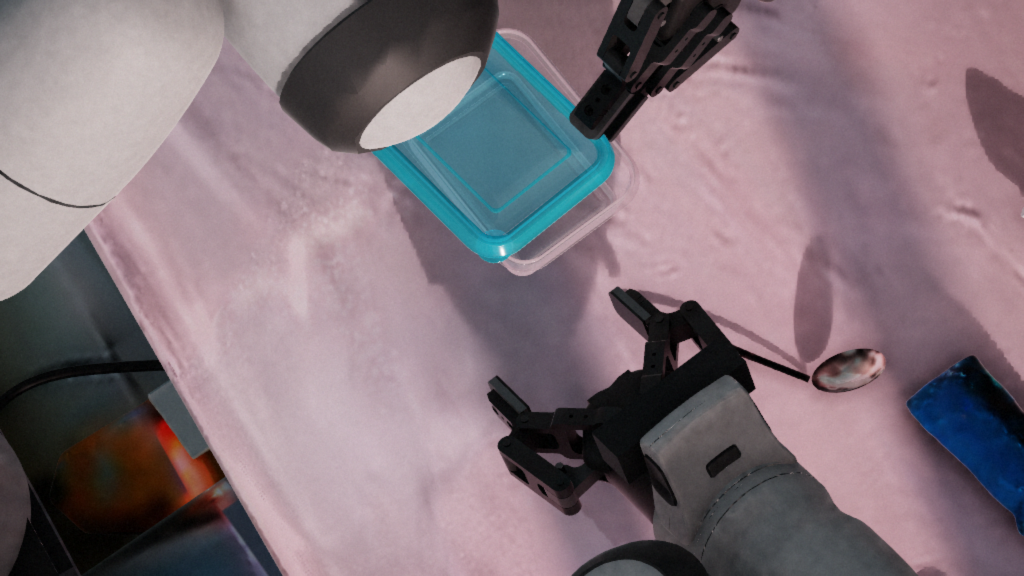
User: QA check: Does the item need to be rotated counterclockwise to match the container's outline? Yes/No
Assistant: No

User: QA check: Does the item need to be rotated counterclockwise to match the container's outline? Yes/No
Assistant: No

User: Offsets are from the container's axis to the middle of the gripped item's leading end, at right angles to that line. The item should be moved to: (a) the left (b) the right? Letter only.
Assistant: b

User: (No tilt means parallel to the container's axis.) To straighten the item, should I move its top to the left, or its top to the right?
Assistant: Top to the right

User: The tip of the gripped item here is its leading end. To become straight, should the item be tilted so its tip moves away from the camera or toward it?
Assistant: It should be tilted so its tip moves away from the camera.

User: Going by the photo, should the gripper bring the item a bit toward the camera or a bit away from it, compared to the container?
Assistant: A bit away from the camera, 6.4 mm.

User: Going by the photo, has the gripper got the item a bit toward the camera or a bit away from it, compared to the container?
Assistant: A bit toward the camera, 6.4 mm.
